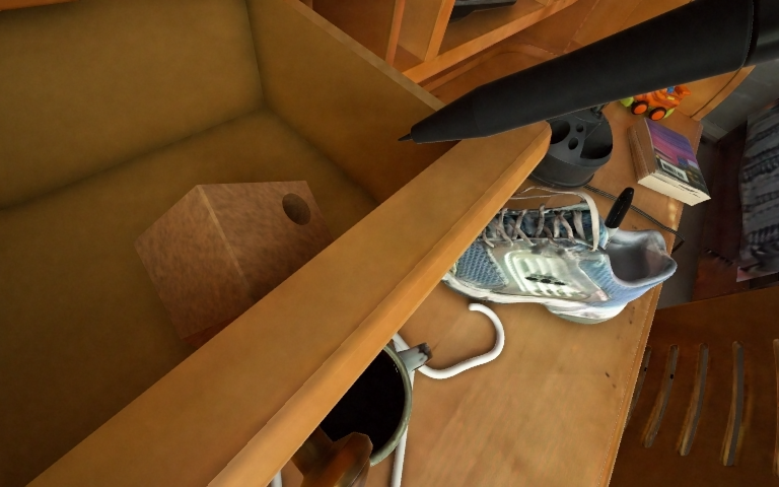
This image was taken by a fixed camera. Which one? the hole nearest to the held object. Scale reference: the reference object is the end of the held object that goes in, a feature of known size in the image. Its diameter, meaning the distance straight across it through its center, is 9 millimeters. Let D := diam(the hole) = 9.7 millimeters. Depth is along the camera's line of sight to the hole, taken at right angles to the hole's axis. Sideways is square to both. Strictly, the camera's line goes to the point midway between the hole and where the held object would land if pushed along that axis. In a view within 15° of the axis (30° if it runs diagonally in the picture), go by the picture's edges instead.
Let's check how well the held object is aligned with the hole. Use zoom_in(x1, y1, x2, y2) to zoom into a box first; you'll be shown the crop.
zoom_in(260, 0, 650, 390)
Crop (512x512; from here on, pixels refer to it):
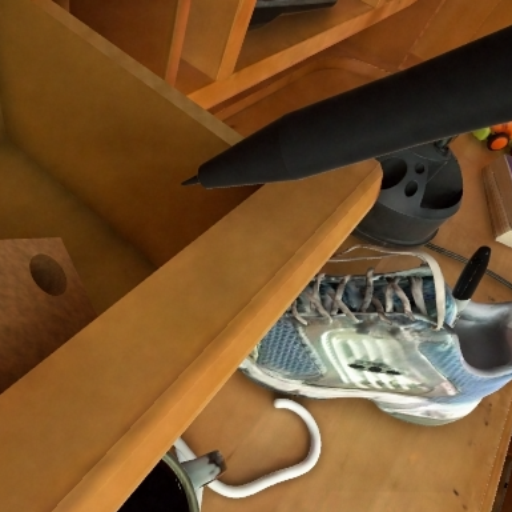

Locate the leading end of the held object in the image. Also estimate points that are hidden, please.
(181, 184)

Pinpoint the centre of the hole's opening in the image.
(49, 274)

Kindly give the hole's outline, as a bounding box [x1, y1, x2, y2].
[29, 253, 67, 295]

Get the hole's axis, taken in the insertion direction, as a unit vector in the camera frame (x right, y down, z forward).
[-0.81, 0.36, 0.46]

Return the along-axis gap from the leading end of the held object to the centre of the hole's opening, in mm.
33.3 mm

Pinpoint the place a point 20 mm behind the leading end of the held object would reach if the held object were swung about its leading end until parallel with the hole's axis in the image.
(290, 115)

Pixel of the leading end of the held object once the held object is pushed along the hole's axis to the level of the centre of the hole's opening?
(54, 265)

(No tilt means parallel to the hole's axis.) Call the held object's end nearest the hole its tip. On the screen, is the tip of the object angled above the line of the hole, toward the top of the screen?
Yes

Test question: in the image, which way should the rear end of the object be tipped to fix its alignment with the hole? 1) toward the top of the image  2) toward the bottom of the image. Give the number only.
1

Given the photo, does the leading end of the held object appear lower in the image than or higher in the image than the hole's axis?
higher

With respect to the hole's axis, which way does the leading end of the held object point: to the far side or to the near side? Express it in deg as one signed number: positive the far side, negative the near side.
+20.3

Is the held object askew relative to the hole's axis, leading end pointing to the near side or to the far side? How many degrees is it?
far side, 20.3°

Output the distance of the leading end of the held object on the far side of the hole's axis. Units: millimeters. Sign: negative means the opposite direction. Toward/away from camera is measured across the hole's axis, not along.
+3.4

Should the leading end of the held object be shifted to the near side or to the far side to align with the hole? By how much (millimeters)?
near side, 3.4 mm
